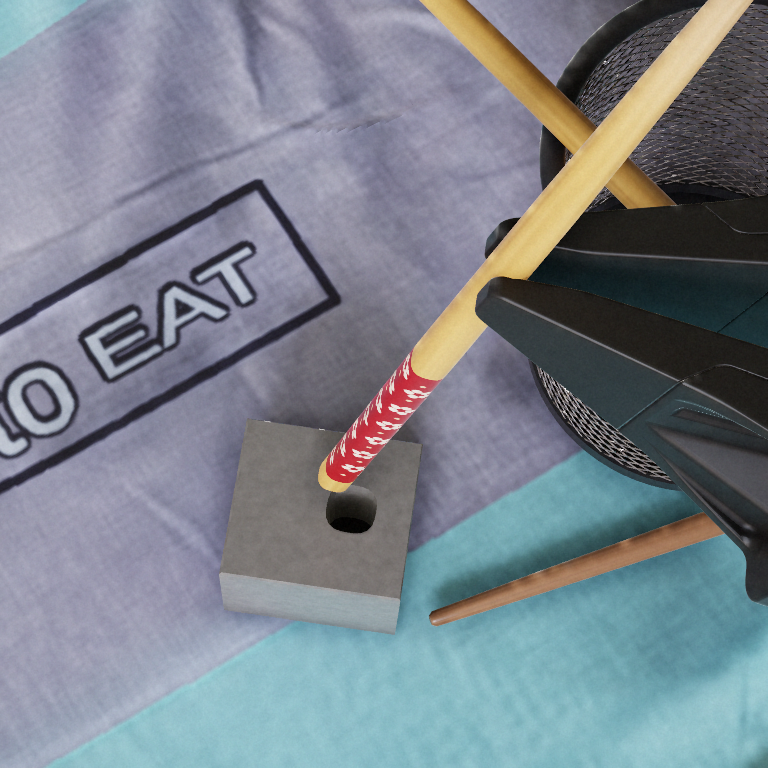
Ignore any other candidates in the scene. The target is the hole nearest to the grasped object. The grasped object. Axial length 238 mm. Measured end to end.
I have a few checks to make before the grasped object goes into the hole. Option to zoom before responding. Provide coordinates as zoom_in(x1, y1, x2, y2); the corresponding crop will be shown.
zoom_in(250, 410, 410, 570)
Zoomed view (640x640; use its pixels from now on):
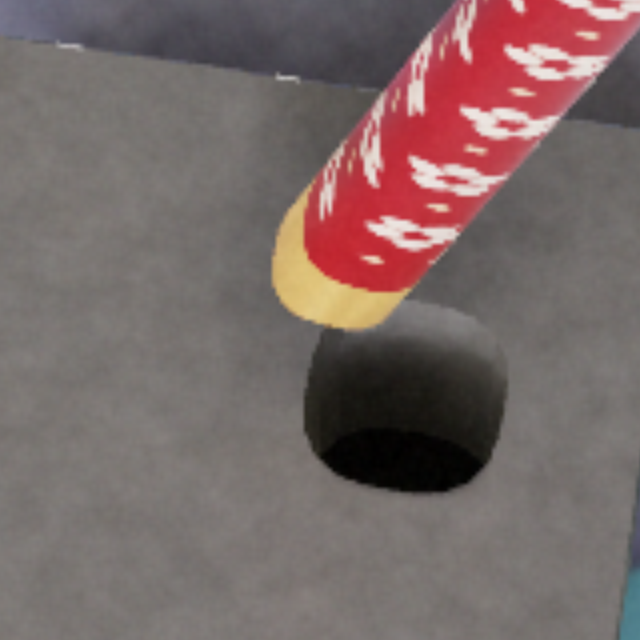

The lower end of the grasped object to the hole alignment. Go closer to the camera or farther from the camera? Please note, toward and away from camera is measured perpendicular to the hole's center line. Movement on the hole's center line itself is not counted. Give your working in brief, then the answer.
Leading end at (334, 268), hole at (405, 395)
Gap along the axis ≈ 8.9 mm
Pushed straight in, it lands at (332, 316)
Its miss has a component of 75.1 px farther from the camera
Scale that way ≈ 16.34 px/mm
Offset = 75.1 / 16.34 = 4.6 mm
=> closer

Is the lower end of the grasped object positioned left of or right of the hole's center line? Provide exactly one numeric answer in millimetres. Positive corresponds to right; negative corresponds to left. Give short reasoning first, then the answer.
Leading end at (334, 268), hole at (405, 395)
Gap along the axis ≈ 8.9 mm
Pushed straight in, it lands at (332, 316)
Its miss has a component of 77.1 px left
Scale that way ≈ 17.16 px/mm
Offset = 77.1 / 17.16 = 4.5 mm
=> -4.5

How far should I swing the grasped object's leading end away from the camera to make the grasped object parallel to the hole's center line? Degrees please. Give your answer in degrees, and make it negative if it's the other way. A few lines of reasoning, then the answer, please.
Leading end at (334, 268)
30 mm back along its center line: (457, 121)
If it were straight, that would be at (341, 90)
The difference has a component of 20.6 px closer to the camera
At about 17.44 px/mm, that's 20.6 / 17.44 = 1.2 mm
Its top leans asin(1.2 / 30) = 2° that way, so its leading end points farther from the camera
=> -2

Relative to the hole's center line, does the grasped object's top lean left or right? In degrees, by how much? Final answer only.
12° right

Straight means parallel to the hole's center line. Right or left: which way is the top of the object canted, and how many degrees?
Right, 12 degrees

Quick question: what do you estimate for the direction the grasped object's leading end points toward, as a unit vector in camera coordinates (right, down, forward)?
[-0.24, 0.31, 0.92]

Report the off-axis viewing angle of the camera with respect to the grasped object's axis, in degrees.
20
